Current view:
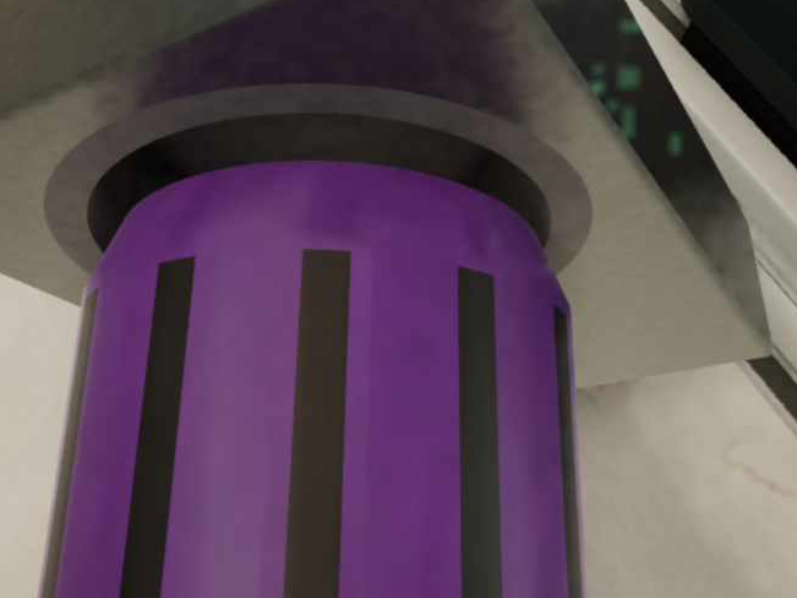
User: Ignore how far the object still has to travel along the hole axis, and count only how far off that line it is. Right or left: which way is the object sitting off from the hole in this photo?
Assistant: right
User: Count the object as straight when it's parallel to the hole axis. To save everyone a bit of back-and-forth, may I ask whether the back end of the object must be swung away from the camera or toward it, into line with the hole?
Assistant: Toward
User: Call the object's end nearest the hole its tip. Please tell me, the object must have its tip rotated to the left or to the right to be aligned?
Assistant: To the left.
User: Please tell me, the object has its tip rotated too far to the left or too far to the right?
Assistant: Too far to the right.
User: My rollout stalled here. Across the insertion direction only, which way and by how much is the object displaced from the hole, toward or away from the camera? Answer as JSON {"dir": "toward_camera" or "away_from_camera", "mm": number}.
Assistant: {"dir": "toward_camera", "mm": 4}
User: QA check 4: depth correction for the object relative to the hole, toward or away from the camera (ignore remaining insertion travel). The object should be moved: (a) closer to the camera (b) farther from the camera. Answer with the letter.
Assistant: b
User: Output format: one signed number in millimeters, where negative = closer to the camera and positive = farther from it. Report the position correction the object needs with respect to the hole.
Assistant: 4
